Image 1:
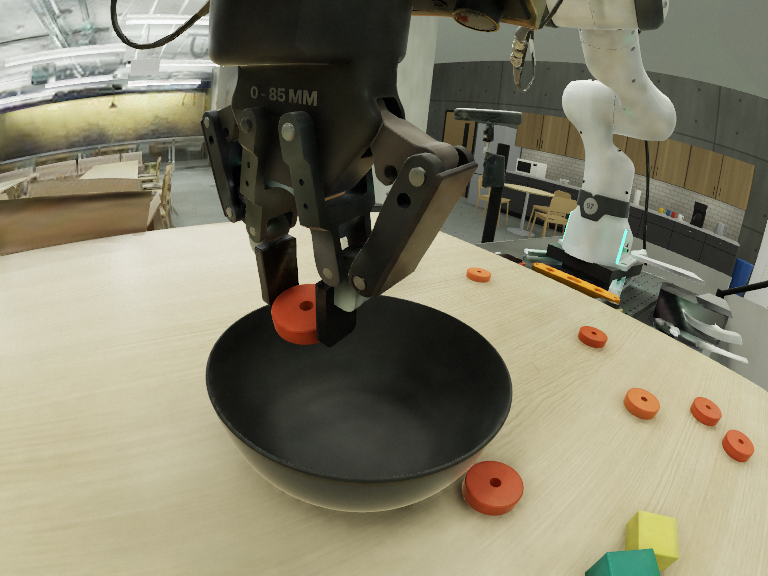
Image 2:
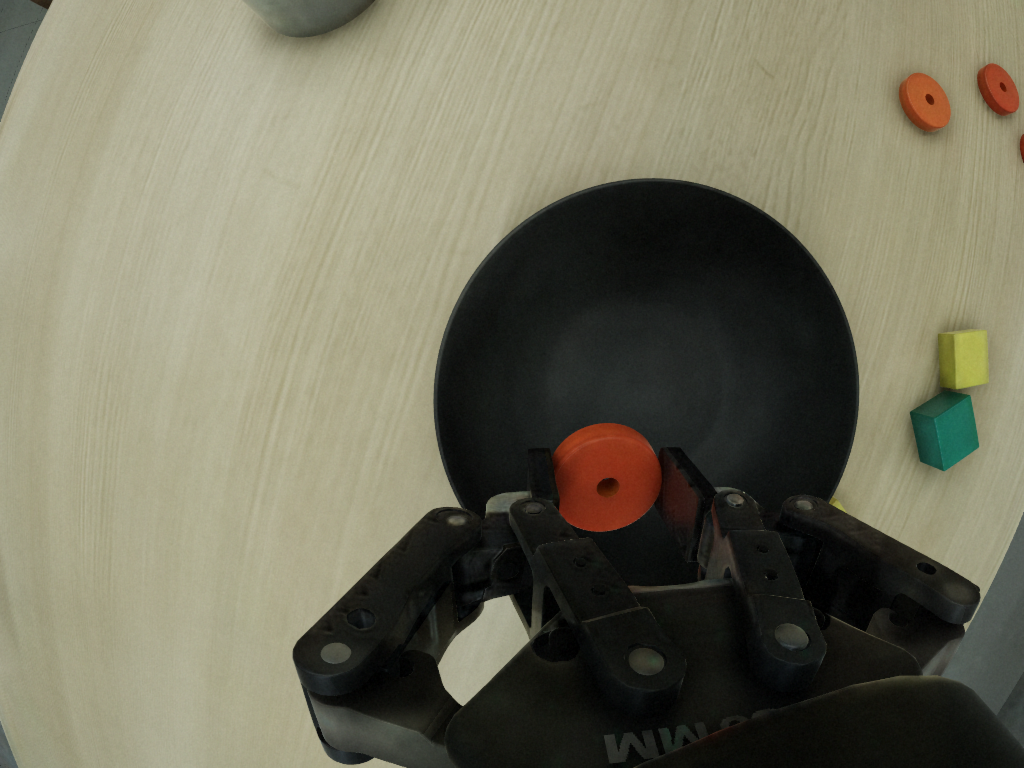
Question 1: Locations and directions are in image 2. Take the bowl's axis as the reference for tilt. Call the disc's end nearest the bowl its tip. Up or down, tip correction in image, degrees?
Down 16.2°
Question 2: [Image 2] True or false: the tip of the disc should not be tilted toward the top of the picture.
True
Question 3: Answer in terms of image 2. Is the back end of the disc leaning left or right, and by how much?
Right, 6.4°
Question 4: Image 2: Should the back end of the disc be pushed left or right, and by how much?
Left, 6.4°
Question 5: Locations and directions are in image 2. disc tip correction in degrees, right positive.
6.4
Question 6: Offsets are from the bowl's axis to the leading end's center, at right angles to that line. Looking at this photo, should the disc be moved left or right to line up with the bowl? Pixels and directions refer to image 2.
It should be moved right.
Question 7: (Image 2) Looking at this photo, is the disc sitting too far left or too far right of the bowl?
It's sitting too far left.
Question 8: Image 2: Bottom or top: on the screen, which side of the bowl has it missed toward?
bottom
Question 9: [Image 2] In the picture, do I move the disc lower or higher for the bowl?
Move it higher in the picture.
